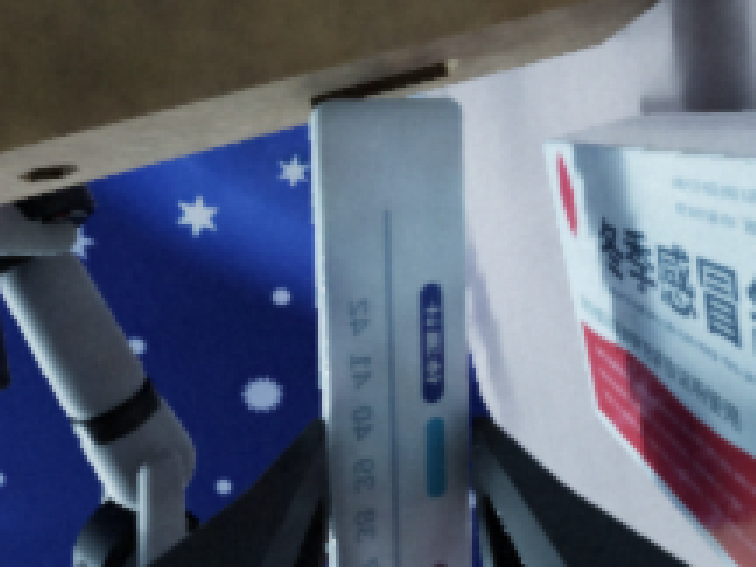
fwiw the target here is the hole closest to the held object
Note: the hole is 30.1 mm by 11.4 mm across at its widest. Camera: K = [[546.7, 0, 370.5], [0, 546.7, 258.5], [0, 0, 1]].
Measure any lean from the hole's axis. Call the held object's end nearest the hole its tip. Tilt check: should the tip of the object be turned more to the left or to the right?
left
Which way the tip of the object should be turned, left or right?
It should be turned to the left.
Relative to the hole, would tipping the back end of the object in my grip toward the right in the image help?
Yes
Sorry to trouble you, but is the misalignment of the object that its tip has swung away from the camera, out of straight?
No
